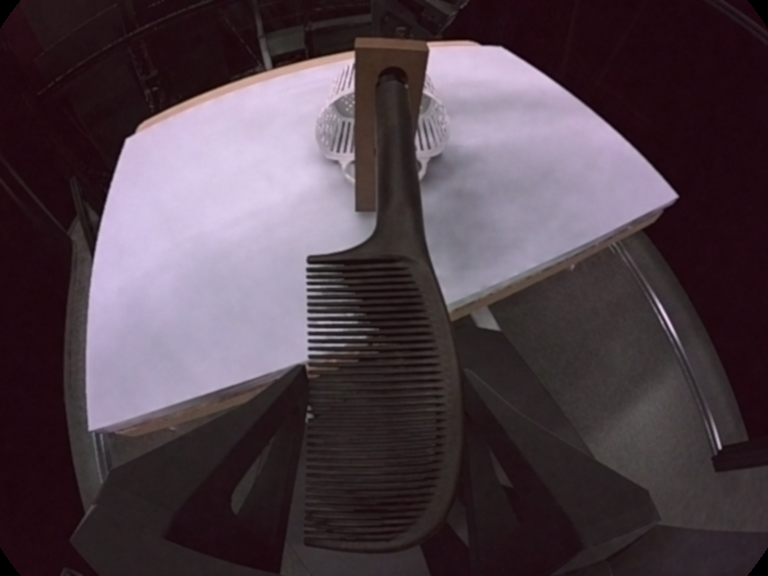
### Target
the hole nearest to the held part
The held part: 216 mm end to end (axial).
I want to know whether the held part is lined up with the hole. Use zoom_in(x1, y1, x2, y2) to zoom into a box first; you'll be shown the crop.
zoom_in(310, 30, 460, 180)
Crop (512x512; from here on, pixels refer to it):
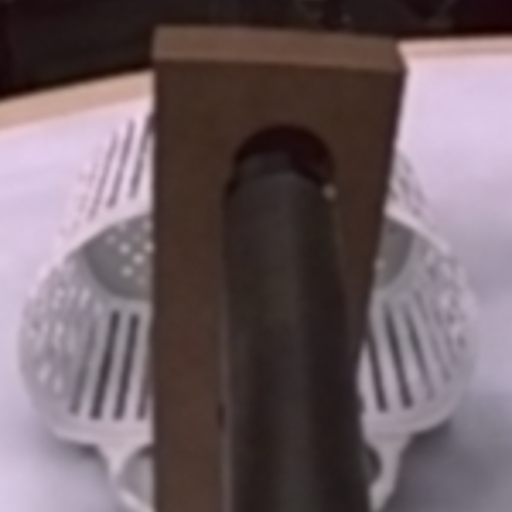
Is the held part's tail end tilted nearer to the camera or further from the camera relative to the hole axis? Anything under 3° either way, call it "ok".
Further
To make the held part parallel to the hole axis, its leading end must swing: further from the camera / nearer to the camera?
Further
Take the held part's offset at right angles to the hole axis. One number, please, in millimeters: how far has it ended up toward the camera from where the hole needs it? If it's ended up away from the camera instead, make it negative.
+8.4 mm
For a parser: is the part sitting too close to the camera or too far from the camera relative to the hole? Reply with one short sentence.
It is too close to the camera.
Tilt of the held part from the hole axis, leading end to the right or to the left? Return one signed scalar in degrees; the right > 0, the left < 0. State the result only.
1
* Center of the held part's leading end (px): (277, 195)
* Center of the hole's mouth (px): (283, 170)
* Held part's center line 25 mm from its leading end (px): (283, 276)
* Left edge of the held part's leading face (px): (221, 200)
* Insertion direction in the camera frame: [-0.03, -0.89, 0.46]
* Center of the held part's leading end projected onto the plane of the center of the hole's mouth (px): (270, 133)
